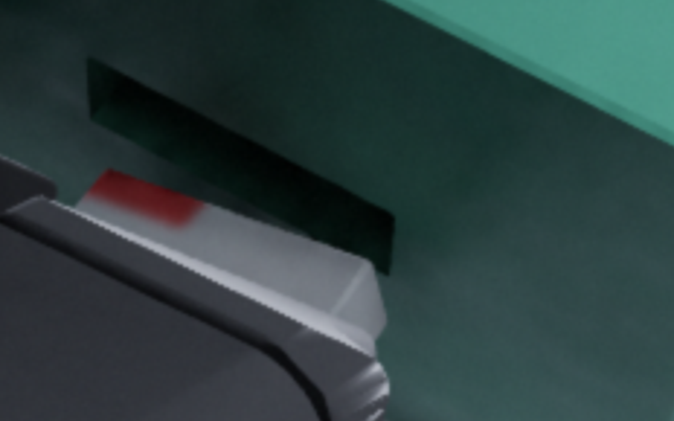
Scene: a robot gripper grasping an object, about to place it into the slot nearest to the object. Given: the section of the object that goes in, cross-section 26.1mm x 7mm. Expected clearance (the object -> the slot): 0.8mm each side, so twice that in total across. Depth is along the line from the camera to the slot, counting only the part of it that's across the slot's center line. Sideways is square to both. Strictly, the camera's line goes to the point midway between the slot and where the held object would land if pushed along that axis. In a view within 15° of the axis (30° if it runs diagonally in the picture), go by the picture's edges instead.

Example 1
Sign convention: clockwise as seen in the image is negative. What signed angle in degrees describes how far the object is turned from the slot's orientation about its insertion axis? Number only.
16
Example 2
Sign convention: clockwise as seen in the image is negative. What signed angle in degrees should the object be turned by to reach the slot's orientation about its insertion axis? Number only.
-16
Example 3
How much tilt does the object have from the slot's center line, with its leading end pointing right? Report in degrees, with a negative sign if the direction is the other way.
1
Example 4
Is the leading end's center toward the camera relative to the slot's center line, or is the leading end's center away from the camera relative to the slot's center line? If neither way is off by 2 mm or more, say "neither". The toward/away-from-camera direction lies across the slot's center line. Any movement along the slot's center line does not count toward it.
away
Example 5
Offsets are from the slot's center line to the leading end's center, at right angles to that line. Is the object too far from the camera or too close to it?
Too far from the camera, by 4 mm.
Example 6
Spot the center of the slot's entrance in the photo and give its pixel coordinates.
(238, 166)
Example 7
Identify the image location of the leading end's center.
(246, 240)
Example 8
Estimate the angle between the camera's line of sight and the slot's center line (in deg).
61
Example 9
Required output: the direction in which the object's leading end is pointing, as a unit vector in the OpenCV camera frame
[0.49, -0.68, 0.55]
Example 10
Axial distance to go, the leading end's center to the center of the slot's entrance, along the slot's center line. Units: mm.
3 mm
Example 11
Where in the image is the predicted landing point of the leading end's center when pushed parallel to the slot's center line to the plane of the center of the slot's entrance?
(266, 215)
